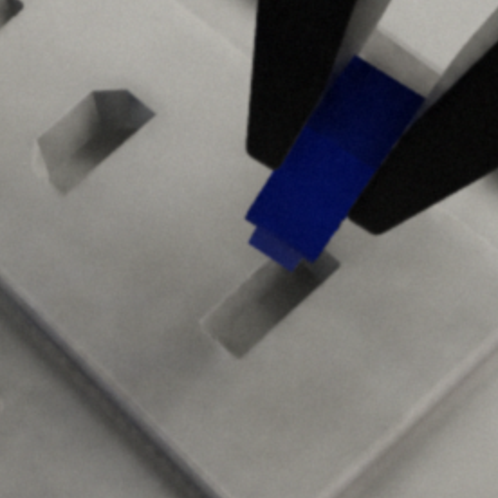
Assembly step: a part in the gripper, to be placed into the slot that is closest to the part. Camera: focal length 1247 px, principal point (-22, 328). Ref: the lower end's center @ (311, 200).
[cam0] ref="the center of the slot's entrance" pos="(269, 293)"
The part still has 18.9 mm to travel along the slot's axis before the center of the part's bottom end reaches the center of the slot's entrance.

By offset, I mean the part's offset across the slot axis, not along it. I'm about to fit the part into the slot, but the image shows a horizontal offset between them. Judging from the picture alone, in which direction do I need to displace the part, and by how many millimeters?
Left, 5.3 mm.

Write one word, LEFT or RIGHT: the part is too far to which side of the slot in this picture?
RIGHT

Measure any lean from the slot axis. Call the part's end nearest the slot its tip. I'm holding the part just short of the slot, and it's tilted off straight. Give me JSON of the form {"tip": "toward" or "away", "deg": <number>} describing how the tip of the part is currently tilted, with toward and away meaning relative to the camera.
{"tip": "away", "deg": 7}

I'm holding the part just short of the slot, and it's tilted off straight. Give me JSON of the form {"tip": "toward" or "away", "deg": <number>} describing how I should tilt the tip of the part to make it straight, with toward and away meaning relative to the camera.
{"tip": "toward", "deg": 7}

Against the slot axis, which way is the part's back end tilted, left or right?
Right

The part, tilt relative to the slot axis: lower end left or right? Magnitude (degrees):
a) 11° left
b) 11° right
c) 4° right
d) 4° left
a

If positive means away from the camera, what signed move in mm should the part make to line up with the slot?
-4.2 mm

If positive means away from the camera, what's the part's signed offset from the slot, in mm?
+4.2 mm

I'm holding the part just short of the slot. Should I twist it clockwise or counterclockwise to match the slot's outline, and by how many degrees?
Clockwise, 12 degrees.

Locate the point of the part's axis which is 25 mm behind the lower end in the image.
(362, 116)

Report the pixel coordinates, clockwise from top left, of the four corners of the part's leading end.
(330, 130), (374, 158), (292, 272), (247, 243)

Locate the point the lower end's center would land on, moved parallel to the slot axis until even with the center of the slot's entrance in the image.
(309, 265)
